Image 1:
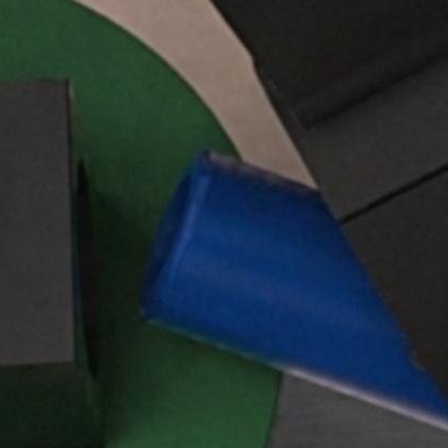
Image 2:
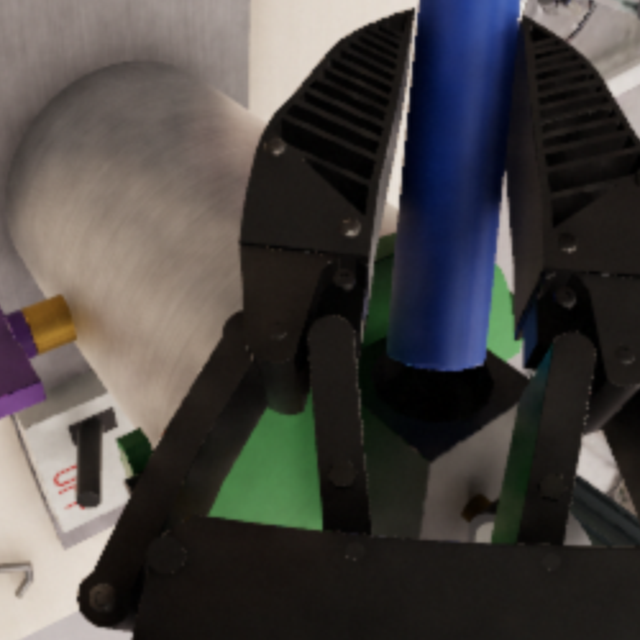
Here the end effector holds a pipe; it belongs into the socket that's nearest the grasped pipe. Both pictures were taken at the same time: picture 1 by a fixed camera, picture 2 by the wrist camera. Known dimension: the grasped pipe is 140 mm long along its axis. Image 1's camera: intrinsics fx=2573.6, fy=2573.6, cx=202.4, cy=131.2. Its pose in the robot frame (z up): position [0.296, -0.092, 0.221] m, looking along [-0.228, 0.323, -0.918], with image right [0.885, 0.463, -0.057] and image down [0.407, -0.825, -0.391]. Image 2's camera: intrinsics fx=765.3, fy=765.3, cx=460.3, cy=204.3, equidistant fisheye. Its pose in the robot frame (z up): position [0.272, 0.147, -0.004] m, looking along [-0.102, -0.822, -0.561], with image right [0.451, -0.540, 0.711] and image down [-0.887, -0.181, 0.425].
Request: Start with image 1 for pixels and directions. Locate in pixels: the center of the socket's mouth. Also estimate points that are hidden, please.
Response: (86, 269)
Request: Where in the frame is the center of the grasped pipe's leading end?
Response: (168, 231)
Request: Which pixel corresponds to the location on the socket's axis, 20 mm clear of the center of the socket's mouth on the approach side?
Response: (240, 260)
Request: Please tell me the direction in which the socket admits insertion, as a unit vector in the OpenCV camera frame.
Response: [-1.00, 0.07, 0.04]
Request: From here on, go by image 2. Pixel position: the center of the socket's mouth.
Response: (432, 378)
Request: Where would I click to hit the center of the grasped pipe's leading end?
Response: (434, 357)
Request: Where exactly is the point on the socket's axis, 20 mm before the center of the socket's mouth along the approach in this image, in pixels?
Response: (441, 314)
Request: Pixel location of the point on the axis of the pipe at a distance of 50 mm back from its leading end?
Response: (455, 136)
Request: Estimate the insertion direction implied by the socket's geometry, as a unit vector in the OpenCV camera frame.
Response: [-0.12, 0.85, 0.51]
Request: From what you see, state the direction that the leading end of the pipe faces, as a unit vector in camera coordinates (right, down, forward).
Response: [-0.10, 0.99, 0.07]
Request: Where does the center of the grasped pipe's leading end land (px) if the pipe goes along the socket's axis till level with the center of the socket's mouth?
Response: (429, 391)
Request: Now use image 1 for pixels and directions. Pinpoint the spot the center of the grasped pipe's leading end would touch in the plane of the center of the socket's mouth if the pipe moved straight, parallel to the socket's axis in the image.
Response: (83, 237)
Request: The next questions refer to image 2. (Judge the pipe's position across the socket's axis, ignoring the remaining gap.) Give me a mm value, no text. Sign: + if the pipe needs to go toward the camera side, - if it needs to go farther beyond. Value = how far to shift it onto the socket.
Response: -4.5
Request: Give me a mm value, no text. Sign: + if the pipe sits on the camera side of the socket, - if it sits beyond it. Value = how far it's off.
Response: 4.5
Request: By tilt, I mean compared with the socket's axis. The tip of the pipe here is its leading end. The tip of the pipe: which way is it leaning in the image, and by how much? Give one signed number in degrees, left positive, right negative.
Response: -3°
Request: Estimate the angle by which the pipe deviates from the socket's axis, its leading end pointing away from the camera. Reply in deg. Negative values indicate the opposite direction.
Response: -26
